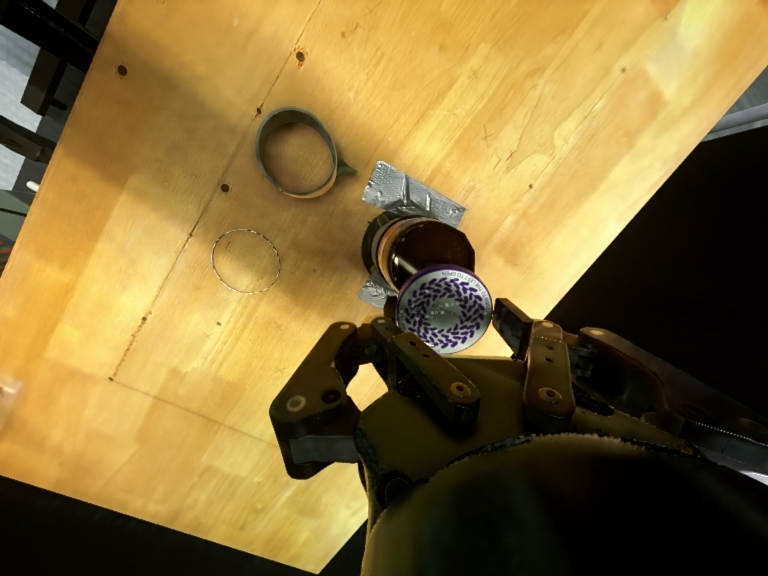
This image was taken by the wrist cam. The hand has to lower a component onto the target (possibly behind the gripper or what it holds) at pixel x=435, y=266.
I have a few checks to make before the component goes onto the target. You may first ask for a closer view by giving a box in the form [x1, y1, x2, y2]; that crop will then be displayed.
[260, 130, 540, 410]
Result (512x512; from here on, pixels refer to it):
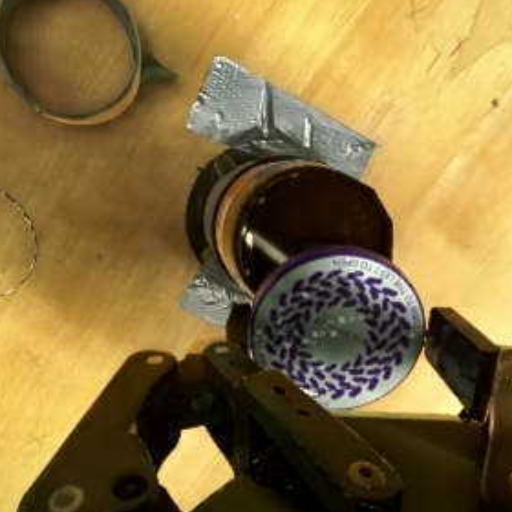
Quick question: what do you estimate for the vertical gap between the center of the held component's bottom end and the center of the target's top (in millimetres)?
7.6 mm
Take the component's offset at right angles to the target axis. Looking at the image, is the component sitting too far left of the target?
No
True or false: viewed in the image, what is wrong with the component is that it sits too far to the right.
True
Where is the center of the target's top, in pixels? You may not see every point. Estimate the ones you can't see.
(321, 249)
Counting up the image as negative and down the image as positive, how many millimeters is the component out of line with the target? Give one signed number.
+29.8 mm
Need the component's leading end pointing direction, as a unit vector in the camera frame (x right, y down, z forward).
[0.07, -0.31, 0.95]
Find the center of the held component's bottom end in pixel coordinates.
(332, 327)
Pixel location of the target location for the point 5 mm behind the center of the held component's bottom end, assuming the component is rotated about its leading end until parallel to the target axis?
(336, 331)
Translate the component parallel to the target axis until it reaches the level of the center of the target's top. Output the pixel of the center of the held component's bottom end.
(325, 321)
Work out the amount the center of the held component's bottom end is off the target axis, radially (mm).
30.1 mm
